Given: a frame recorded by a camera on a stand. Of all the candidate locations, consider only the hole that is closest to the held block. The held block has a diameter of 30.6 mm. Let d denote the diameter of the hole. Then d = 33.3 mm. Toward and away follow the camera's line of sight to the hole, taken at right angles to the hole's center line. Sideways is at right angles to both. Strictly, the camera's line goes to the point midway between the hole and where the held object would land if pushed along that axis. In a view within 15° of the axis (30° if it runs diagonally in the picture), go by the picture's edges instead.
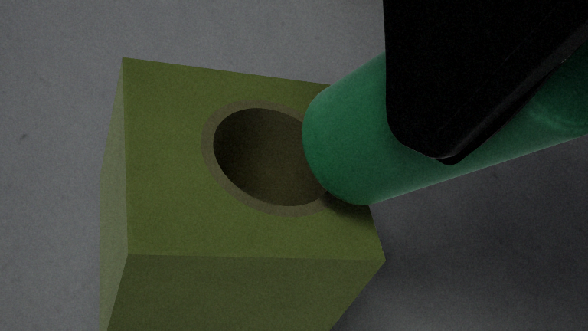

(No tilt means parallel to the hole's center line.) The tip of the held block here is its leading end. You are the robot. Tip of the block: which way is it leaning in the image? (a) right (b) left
b

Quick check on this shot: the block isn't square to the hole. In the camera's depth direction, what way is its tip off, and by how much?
Away from the camera, 17.8°

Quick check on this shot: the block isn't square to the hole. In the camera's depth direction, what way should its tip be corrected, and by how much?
Toward the camera, 17.8°
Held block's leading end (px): [351, 145]
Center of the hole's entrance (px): [274, 154]
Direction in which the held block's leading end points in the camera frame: [-0.49, 0.24, 0.84]
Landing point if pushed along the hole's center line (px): [331, 180]
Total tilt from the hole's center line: 25.9°
